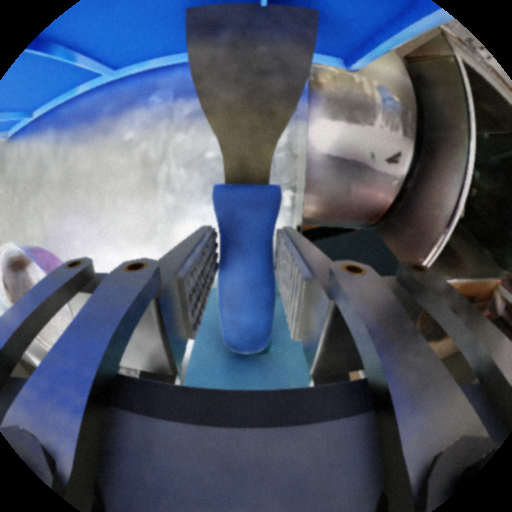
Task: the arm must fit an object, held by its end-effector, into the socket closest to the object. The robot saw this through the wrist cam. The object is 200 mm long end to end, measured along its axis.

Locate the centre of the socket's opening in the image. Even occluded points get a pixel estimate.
(249, 343)

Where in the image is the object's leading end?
(246, 349)

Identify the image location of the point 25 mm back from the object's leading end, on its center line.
(246, 323)

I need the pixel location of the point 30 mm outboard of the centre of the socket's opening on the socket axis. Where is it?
(256, 312)

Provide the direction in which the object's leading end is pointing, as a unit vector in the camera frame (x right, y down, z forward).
[-0.02, 0.90, 0.44]

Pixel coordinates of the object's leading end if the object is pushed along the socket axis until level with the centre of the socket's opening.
(246, 350)

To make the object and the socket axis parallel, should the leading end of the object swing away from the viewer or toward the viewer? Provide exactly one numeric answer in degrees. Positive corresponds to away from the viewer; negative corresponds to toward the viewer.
-2

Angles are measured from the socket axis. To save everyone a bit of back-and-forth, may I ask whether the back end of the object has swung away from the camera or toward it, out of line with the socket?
Toward

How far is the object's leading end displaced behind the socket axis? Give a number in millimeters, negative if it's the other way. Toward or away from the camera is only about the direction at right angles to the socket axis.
-7.5

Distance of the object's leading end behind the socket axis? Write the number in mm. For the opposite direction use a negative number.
-7.5

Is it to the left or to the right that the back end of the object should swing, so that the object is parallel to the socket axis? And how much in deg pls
8 degrees right
